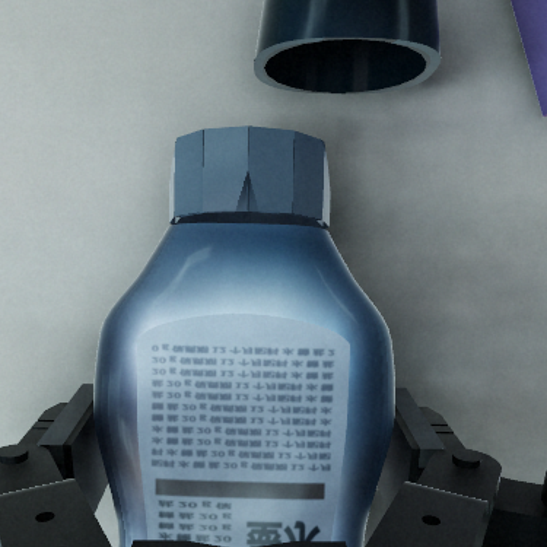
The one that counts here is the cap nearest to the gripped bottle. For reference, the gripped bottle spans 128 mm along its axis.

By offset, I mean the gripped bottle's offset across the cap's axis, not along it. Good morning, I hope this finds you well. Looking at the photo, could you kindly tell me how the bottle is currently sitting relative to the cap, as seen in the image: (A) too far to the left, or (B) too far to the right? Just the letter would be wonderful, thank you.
A
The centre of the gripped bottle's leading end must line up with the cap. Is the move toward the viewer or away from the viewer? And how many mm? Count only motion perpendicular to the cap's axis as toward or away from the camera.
away, 3.3 mm
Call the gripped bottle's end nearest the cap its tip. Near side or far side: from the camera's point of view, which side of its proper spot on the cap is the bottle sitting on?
Near side
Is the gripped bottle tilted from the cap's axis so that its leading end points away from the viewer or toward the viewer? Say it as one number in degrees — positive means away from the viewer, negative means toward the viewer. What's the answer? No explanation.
4.7
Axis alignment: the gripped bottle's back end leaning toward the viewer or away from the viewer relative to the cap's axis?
toward
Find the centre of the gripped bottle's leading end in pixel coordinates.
(250, 150)
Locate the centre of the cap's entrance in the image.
(344, 69)
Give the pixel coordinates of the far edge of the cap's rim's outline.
(338, 93)
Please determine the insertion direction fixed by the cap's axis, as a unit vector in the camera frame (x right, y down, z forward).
[0.02, -0.98, -0.17]
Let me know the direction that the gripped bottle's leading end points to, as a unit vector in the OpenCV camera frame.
[0.02, -1.00, -0.09]
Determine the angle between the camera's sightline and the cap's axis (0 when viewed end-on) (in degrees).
72.9°
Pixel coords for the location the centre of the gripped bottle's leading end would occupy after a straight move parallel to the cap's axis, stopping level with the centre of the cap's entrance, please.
(252, 63)
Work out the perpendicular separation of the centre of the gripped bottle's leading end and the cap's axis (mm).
20.2 mm
